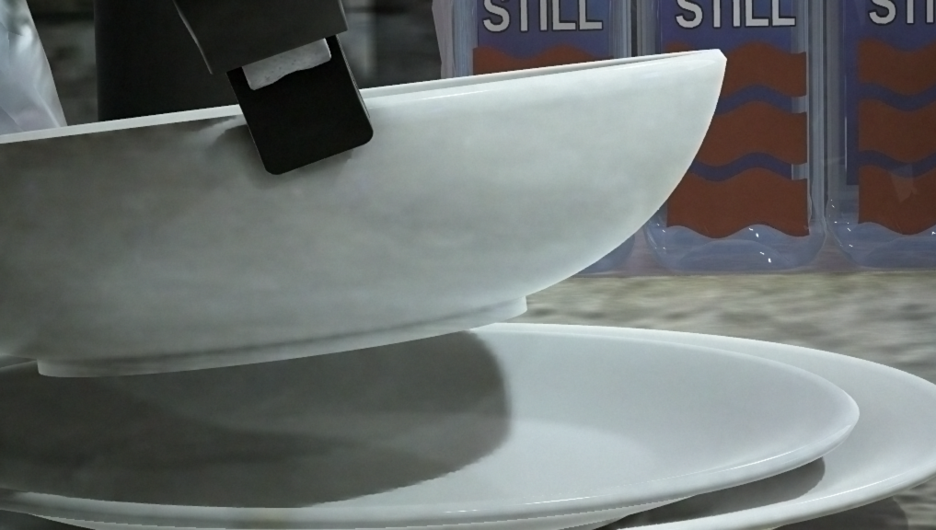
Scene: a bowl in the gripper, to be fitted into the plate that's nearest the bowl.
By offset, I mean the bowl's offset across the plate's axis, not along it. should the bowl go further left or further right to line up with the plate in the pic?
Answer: further right
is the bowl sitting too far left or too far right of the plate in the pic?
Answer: too far left
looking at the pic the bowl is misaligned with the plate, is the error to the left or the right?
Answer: to the left
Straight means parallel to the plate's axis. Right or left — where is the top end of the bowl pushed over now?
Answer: It is pushed over to the left.
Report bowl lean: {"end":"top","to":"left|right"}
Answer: {"end":"top","to":"left"}
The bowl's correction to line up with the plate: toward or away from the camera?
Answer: Toward
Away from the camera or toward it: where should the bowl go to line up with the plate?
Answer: Toward it
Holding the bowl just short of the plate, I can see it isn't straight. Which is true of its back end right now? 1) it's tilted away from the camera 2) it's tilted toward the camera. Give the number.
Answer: 1
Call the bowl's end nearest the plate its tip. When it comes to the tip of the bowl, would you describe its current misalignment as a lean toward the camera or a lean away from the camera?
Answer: Toward
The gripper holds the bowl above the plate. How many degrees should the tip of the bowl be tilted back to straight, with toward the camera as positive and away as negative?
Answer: -4.6°
